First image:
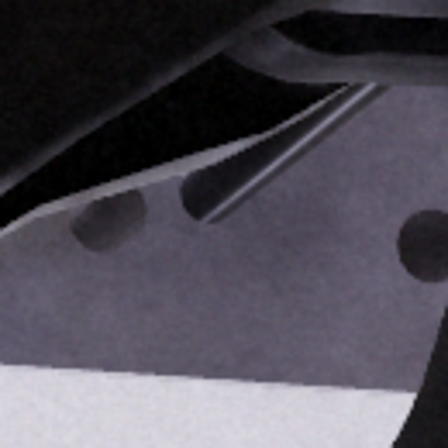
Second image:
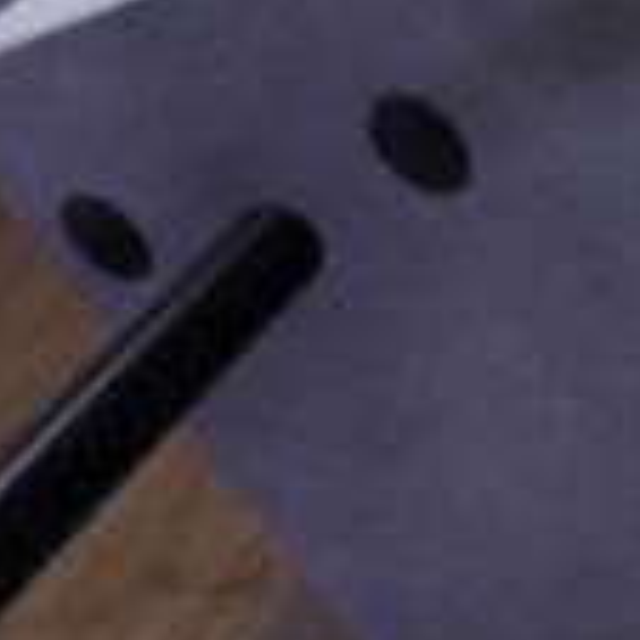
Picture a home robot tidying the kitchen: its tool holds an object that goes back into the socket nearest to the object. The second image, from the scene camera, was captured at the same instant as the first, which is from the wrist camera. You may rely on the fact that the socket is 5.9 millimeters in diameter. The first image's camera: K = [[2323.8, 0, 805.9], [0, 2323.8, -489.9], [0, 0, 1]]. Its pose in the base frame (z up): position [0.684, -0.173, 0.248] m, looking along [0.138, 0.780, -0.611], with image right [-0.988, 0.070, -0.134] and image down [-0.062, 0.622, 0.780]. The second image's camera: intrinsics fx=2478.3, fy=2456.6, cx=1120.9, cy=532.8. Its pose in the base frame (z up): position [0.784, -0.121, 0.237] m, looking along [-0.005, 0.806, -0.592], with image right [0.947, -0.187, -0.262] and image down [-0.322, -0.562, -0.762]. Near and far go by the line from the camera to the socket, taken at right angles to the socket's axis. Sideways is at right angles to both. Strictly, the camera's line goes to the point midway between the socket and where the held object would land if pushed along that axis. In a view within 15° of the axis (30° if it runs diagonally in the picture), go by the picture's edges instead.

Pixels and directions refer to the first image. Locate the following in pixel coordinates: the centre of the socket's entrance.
[108, 214]

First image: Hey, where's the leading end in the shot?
[204, 197]

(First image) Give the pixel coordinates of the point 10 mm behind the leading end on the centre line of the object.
[257, 153]

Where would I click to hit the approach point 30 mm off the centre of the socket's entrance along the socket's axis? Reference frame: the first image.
[235, 95]

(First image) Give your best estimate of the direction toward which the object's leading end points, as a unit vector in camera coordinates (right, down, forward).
[-0.55, 0.52, 0.66]

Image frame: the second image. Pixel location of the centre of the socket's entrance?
[418, 144]

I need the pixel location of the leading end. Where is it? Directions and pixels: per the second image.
[293, 229]

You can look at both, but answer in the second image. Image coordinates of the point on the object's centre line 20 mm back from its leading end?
[19, 511]

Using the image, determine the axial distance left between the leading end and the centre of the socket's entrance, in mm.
5 mm

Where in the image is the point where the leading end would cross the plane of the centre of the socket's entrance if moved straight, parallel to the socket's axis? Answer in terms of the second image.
[348, 177]

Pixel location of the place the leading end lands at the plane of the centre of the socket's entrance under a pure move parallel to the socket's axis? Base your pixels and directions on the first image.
[186, 213]

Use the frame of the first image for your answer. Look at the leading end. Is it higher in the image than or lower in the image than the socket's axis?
Higher

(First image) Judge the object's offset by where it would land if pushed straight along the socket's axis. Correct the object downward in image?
Yes

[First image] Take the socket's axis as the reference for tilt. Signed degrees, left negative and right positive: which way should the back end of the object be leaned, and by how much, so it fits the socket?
-4°

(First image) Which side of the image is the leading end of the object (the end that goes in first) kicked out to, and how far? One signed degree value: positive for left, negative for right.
4°

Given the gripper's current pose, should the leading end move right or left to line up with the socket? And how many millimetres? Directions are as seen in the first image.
Left, 6 mm

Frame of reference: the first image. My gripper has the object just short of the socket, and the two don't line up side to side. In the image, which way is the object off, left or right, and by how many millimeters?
Right, 6 mm

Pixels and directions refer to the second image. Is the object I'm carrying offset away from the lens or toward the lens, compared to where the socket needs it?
It's offset away from the lens.

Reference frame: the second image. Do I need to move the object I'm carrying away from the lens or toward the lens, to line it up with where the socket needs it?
I need to move it toward the lens.
